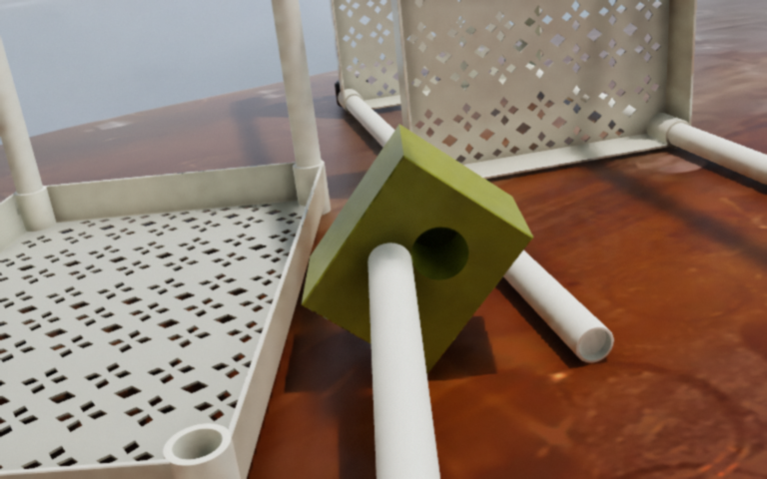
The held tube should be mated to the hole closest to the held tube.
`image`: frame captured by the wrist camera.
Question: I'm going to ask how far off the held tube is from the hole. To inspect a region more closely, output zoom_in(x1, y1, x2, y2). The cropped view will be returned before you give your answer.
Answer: zoom_in(300, 150, 540, 390)
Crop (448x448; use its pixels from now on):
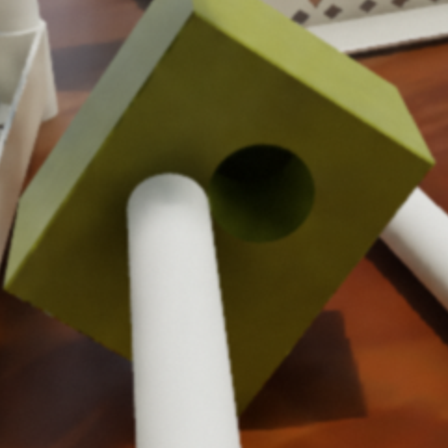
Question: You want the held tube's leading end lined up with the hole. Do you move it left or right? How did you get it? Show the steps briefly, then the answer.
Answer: Leading end at x=168, y=208, hole at x=261, y=194
Gap along the axis ≈ 6.7 mm
Pushed straight in, it lands at x=167, y=194
Its miss has a component of 93.4 px left
Scale that way ≈ 5.1 px/mm
Offset = 93.4 / 5.1 = 18.3 mm
Answer: Right
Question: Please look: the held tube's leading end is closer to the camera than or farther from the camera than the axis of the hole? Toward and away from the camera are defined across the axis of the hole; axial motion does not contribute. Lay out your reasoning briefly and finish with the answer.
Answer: Leading end at x=168, y=208, hole at x=261, y=194
Gap along the axis ≈ 6.7 mm
Pushed straight in, it lands at x=167, y=194
Its miss has a component of 12.0 px closer to the camera
Scale that way ≈ 4.69 px/mm
Offset = 12.0 / 4.69 = 2.6 mm
Answer: Closer
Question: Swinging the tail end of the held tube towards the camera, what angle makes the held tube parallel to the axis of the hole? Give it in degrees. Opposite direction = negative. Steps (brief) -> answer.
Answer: If it were straight, the held tube would be seen about 23° from end-on
It's seen about 32° from end-on
Its tail end leans 32 - 23 = 9° farther from the camera, so its leading end points closer to the camera
Answer: 9
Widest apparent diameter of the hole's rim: 107 px
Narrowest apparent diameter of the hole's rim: 98 px
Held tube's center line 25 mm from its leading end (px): x=174, y=282
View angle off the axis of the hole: 23°
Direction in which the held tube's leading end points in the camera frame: [-0.04, -0.50, 0.86]
